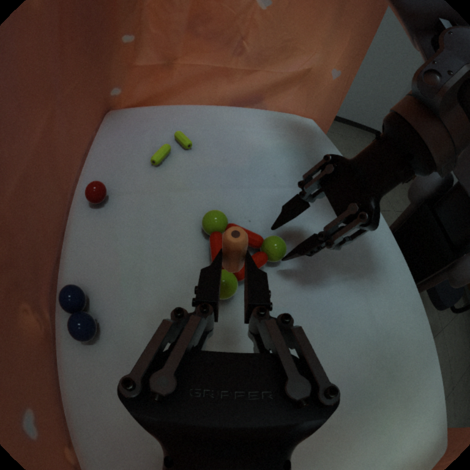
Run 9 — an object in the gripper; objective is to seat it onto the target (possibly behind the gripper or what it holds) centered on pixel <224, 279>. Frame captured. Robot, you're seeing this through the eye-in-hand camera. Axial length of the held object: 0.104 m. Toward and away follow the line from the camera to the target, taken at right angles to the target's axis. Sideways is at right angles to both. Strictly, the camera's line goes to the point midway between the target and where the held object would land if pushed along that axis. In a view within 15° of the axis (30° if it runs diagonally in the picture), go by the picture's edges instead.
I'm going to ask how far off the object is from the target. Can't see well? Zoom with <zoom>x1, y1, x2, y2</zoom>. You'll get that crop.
<zoom>160, 220, 260, 320</zoom>
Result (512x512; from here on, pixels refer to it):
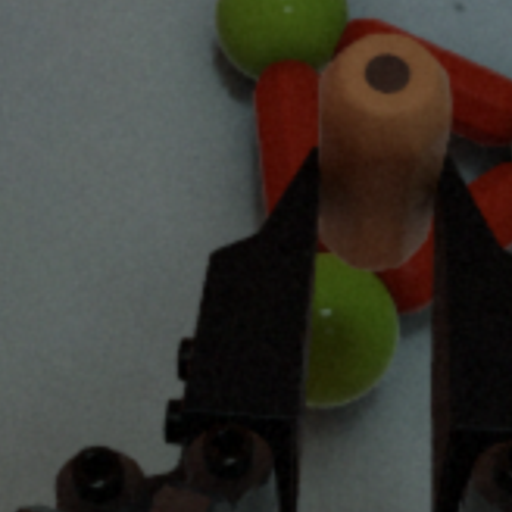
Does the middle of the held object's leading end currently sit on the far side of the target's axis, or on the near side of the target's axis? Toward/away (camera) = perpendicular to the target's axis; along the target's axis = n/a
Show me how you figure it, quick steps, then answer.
Lower end at (366, 291), target at (332, 303)
Gap along the axis ≈ 20.2 mm
Pushed straight on, it lands at (348, 325)
Its miss has a component of 13.2 px to the near side
Scale that way ≈ 4.46 px/mm
Offset = 13.2 / 4.46 = 3.0 mm
Answer: near side
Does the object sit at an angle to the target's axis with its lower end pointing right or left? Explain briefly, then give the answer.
Lower end at (366, 291)
50 mm back along its center line: (377, 170)
If it were straight, that would be at (424, 173)
The difference has a component of 44.4 px left
At about 6.65 px/mm, that's 44.4 / 6.65 = 6.7 mm
Its top leans asin(6.7 / 50) = 8° that way, so its lower end points right
Answer: right
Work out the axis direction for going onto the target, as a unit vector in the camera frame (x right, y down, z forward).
[-0.19, 0.52, 0.83]
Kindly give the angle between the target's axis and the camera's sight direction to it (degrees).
22 deg
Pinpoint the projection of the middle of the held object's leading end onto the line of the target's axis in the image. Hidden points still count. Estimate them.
(348, 267)
